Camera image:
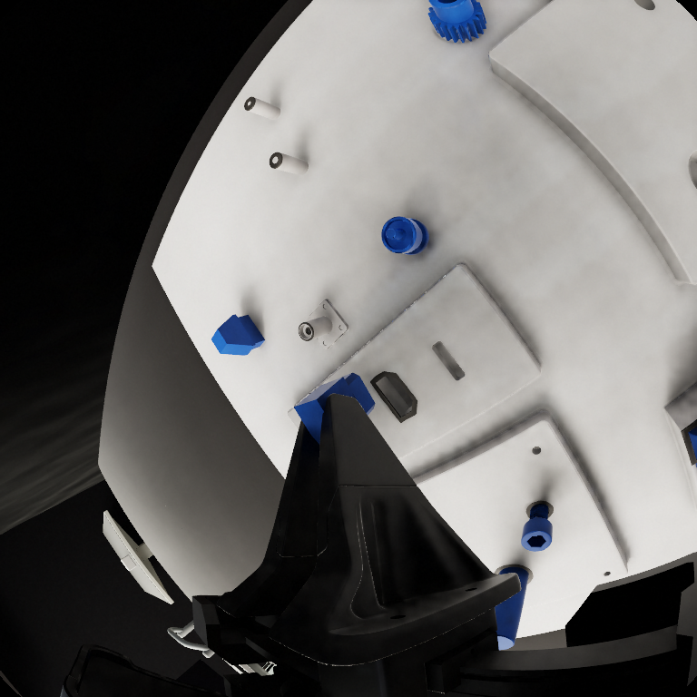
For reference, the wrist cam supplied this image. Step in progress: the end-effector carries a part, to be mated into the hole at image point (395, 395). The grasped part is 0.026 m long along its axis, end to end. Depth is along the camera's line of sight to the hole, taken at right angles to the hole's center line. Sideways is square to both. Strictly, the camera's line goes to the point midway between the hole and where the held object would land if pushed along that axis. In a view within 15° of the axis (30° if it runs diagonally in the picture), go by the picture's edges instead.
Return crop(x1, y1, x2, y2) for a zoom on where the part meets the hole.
crop(310, 290, 450, 430)
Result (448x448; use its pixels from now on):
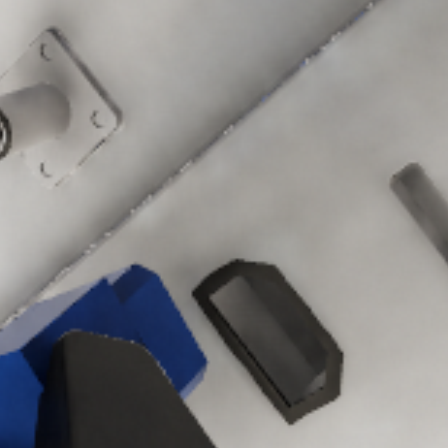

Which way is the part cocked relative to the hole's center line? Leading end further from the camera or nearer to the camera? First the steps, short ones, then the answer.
If it were straight, the part would be seen about 36° from end-on
It's seen about 44° from end-on
Its back end leans 44 - 36 = 8° further from the camera, so its leading end points nearer to the camera
=> nearer

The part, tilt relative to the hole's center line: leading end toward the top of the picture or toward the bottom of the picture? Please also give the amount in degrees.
up, 4°

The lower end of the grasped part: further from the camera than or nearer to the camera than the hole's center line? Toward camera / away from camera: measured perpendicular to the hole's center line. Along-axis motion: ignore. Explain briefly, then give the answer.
Leading end at (158, 326), hole at (272, 336)
Gap along the axis ≈ 15.0 mm
Pushed straight in, it lands at (211, 285)
Its miss has a component of 12.4 px further from the camera
Scale that way ≈ 6.45 px/mm
Offset = 12.4 / 6.45 = 1.9 mm
=> further

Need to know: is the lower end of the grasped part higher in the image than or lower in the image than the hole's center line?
higher

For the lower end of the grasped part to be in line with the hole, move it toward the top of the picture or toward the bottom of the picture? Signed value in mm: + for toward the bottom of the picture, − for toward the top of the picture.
10.4

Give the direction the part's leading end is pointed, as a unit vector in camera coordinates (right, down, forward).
[0.52, -0.39, 0.76]
